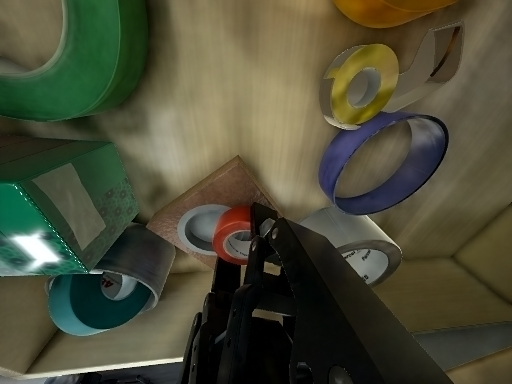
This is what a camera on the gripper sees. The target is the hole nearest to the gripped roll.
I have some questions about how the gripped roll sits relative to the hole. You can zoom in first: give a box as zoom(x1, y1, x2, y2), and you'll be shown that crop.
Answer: zoom(100, 110, 320, 330)
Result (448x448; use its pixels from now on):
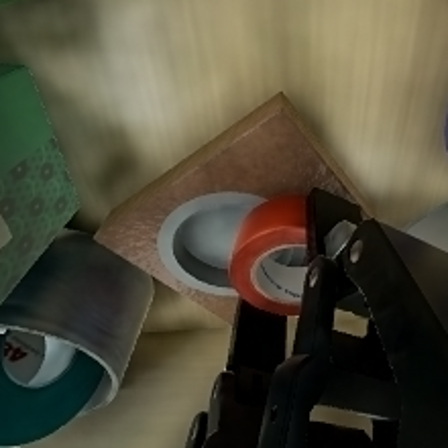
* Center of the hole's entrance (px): (234, 250)
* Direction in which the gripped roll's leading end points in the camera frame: [-0.03, -0.53, 0.85]
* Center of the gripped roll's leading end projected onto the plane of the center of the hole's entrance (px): (296, 234)
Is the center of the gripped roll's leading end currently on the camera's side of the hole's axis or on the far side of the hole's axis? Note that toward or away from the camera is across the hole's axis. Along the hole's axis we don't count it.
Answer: Camera's side
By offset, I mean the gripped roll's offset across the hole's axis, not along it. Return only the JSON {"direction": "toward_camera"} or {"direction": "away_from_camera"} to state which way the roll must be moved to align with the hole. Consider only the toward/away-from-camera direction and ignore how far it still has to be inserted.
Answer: {"direction": "away_from_camera"}
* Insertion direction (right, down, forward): [-0.11, -0.53, 0.84]
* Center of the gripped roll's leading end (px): (297, 242)
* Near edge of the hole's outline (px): (233, 204)
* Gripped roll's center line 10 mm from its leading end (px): (297, 259)
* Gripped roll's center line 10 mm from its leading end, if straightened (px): (298, 259)
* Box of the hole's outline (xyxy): [172, 204, 292, 288]
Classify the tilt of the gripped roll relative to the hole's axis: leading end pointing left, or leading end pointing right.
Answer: Right
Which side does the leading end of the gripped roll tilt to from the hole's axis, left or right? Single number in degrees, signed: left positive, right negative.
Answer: -4.1
